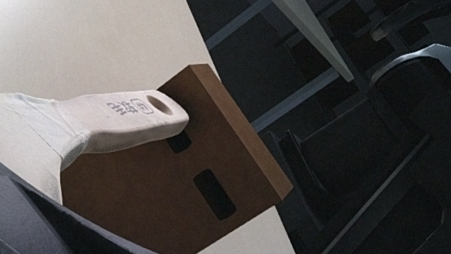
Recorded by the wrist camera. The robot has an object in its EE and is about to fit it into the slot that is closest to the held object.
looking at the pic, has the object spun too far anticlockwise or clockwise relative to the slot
anticlockwise
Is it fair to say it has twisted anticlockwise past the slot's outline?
Yes
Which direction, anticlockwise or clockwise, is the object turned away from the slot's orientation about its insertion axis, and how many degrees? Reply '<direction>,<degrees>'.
anticlockwise,17
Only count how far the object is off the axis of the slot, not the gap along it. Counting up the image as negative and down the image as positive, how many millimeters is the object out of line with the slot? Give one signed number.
-8.2 mm
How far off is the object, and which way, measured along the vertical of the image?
8.2 mm toward the top
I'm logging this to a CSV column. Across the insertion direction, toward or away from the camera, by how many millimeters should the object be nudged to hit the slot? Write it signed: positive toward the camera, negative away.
-5.5
